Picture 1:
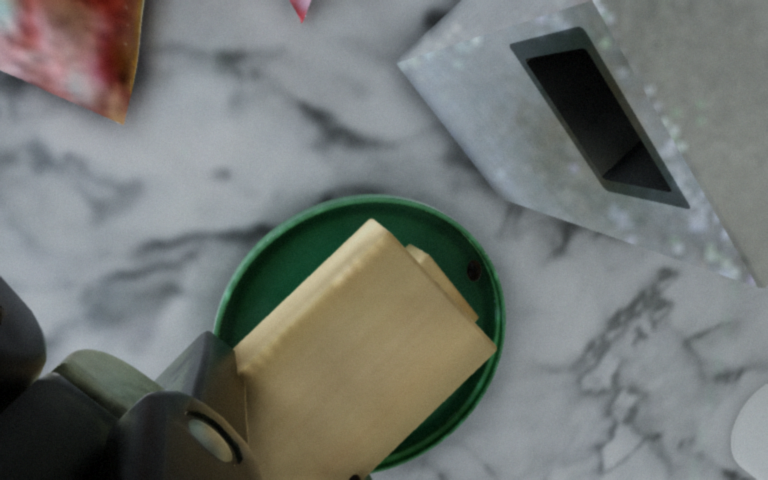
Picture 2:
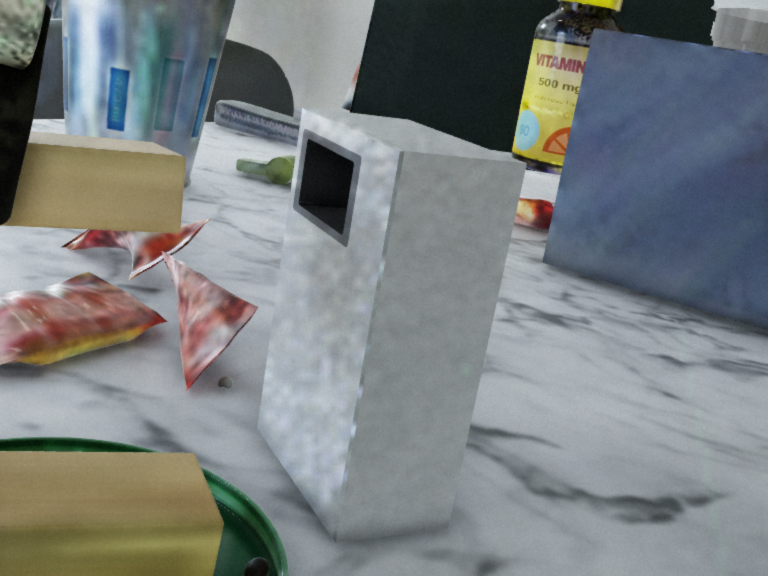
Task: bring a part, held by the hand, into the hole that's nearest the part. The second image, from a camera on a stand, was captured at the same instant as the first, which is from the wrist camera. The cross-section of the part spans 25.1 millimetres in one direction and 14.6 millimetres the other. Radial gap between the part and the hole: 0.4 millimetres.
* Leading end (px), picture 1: (432, 279)
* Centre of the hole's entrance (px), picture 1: (596, 123)
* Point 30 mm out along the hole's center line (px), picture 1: (452, 258)
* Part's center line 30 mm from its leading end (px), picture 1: (293, 413)
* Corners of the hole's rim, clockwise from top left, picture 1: (524, 59), (585, 47), (673, 192), (604, 179)
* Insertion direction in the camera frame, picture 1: [0.73, -0.68, 0.02]
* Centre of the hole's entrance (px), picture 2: (324, 184)
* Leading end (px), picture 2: (167, 185)
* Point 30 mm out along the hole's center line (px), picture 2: (188, 174)
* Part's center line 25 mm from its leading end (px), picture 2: (33, 176)
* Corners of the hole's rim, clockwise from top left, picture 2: (307, 138), (354, 162), (342, 235), (298, 204)
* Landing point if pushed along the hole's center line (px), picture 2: (325, 196)
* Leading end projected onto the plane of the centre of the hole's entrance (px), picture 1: (591, 130)
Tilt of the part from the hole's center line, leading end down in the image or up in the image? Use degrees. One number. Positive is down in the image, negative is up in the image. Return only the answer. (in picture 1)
-0.6
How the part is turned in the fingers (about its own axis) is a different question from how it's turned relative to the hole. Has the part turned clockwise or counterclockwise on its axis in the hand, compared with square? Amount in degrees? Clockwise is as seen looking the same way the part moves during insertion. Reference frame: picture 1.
Counterclockwise, 0.4°
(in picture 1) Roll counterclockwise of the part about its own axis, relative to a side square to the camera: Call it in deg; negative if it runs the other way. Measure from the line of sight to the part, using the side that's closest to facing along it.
-22.3
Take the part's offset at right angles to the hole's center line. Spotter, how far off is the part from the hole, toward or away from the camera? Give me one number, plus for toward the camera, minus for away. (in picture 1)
-2.8 mm
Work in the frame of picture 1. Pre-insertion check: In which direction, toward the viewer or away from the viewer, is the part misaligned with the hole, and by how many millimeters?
Away from the viewer, 2.8 mm
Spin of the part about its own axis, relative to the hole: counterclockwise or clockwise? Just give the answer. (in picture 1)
Counterclockwise
